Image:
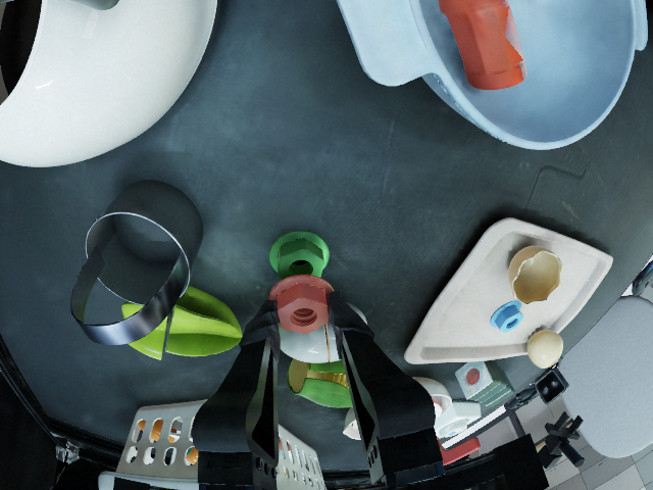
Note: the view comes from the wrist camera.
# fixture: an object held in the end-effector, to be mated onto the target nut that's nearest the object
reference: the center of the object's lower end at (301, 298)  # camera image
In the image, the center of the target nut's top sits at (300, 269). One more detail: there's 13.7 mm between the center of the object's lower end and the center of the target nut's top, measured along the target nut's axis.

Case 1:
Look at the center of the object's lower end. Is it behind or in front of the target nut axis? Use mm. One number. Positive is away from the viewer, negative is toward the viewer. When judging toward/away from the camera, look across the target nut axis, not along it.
8

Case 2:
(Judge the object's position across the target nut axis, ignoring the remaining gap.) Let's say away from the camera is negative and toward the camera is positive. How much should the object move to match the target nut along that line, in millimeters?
+8 mm

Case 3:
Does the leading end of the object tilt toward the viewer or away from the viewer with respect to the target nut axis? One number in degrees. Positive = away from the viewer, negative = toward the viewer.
0.5

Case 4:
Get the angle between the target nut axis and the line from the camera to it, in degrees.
40.1

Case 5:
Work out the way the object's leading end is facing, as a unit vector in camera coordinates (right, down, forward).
[-0.13, -0.57, 0.81]

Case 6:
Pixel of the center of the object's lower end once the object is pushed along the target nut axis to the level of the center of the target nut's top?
(300, 280)
